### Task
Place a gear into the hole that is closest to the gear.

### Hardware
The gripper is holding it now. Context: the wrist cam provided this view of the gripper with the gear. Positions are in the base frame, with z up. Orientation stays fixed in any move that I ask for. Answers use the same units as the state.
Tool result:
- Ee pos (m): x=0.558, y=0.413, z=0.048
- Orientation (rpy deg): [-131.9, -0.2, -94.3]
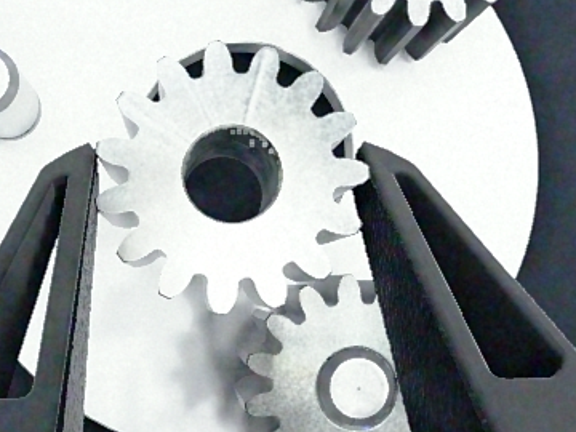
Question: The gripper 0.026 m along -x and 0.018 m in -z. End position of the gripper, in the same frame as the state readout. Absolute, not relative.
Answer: x=0.532, y=0.413, z=0.030

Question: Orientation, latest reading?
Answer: [-131.9, -0.2, -94.3]
